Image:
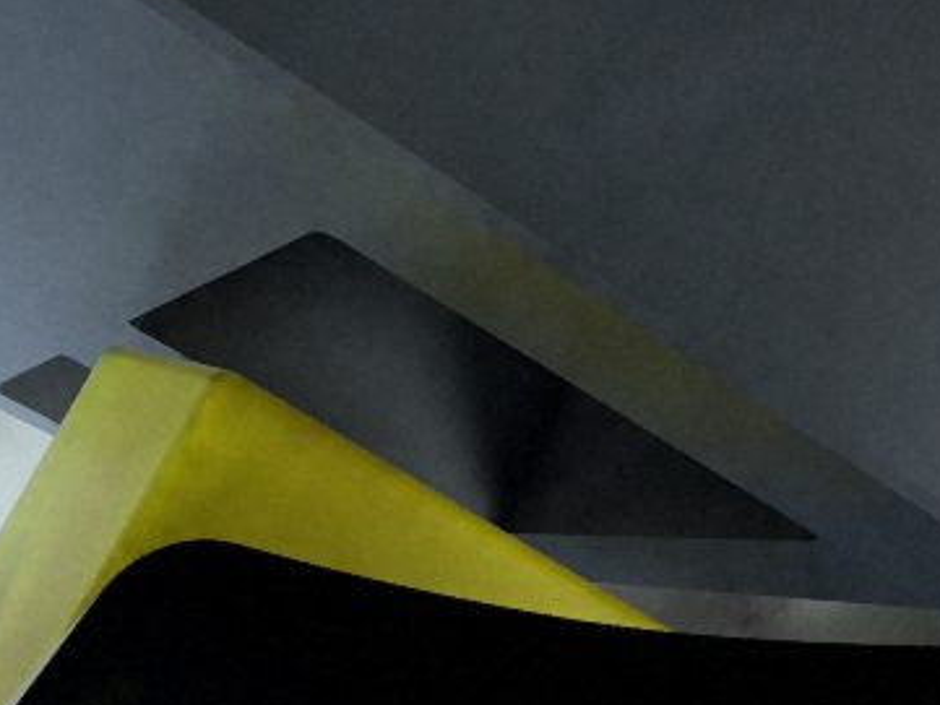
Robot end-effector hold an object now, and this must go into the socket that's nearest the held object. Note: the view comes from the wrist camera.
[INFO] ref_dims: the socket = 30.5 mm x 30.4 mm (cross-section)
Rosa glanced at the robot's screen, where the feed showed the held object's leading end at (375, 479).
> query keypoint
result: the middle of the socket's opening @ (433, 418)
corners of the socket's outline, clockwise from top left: (125, 322), (319, 227), (827, 541), (501, 533)
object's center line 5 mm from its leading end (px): (332, 557)
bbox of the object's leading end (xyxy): [107, 340, 722, 658]
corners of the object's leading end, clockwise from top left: (107, 340), (223, 363), (722, 658), (468, 549)
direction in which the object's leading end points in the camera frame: [0.49, -0.87, 0.04]
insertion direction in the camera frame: [0.41, -0.89, 0.21]
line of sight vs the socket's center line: 74°
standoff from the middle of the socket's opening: 4.6 mm
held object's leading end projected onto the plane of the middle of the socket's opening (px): (407, 406)

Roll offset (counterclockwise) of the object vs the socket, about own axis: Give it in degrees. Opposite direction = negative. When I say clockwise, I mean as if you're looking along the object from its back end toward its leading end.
0

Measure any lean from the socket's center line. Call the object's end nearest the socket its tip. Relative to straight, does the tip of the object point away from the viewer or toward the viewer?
toward

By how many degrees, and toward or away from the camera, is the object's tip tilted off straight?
9 degrees, toward the camera.

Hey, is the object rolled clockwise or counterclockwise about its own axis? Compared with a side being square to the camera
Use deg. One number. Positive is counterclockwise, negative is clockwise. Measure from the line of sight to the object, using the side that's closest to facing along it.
-22

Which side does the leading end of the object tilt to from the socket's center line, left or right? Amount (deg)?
right, 5°

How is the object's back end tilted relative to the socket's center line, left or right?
left
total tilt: 10°
